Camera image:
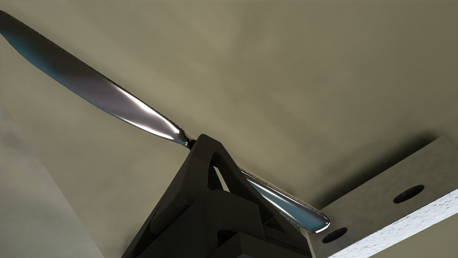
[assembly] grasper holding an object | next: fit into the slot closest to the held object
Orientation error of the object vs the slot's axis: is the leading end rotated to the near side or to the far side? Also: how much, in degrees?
13° to the near side
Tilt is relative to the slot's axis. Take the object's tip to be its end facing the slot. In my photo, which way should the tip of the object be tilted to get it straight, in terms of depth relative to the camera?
Away from the camera
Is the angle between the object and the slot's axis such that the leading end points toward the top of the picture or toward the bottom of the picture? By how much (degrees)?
0°
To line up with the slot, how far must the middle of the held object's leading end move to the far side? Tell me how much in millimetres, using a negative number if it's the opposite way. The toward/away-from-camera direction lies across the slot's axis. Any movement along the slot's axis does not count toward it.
-5.5
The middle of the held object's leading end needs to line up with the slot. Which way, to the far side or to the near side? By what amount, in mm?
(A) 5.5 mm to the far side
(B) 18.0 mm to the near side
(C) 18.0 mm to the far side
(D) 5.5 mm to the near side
D
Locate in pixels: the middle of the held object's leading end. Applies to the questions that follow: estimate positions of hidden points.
[324, 228]
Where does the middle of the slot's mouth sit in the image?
[334, 235]
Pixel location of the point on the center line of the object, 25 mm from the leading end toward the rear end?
[297, 211]
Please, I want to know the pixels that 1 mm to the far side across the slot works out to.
1.3
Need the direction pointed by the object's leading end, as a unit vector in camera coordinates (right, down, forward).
[0.79, 0.54, 0.30]
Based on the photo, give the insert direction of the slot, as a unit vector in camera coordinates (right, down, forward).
[0.70, 0.51, 0.51]
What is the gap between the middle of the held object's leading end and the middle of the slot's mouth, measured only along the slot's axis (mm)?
5.3
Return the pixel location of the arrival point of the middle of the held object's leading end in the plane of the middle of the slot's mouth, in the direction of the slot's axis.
[328, 231]
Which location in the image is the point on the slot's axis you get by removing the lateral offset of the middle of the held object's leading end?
[330, 232]
